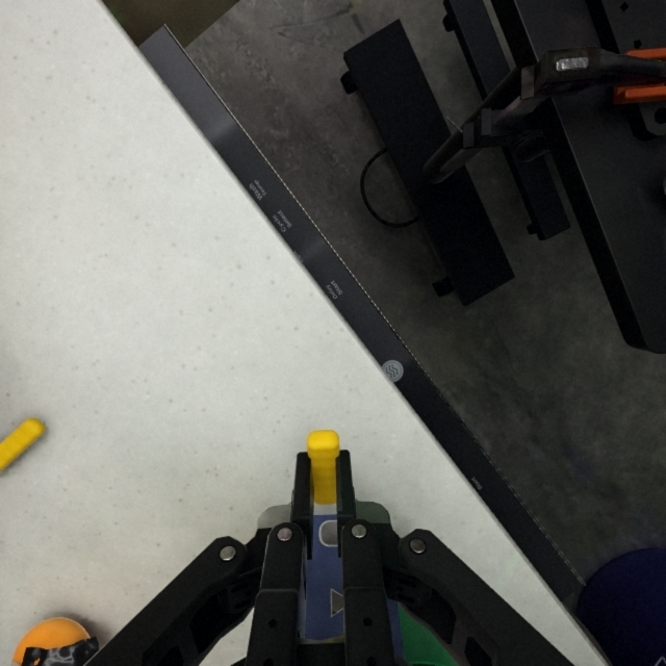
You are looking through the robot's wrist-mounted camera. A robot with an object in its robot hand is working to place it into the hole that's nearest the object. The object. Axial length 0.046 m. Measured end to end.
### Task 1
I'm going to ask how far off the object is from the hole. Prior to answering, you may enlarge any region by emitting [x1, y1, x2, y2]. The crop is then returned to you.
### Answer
[240, 410, 410, 580]
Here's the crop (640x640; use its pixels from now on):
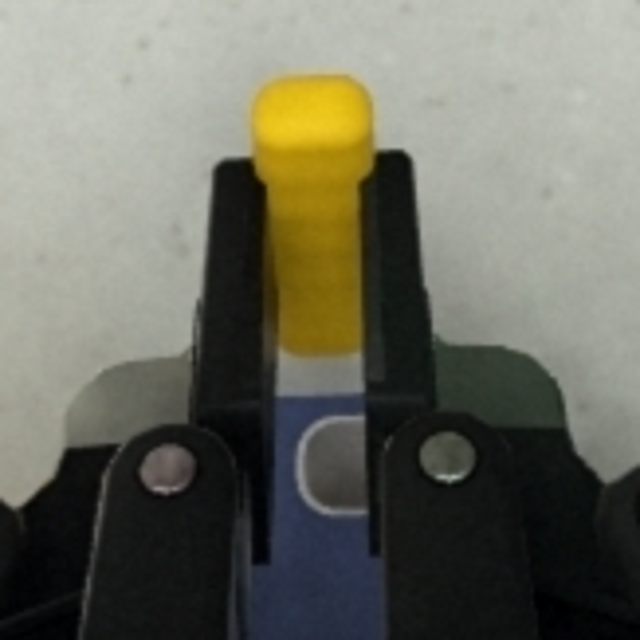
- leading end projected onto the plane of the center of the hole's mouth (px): (331, 493)
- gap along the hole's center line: 43.0 mm
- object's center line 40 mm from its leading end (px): (314, 128)

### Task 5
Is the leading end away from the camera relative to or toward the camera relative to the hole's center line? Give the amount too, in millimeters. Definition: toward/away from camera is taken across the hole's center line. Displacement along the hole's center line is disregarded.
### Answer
toward, 4.0 mm

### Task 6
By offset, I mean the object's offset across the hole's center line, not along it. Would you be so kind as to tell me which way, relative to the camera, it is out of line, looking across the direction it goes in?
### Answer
Toward the camera
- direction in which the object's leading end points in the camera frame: [0.02, 0.81, 0.58]
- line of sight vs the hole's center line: 25.7°

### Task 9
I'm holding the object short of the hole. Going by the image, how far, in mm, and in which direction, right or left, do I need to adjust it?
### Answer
4.6 mm, right

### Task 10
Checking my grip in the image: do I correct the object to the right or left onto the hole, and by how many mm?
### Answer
Right, 4.6 mm
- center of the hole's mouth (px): (361, 463)
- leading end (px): (323, 333)
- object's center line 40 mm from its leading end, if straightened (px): (314, 139)
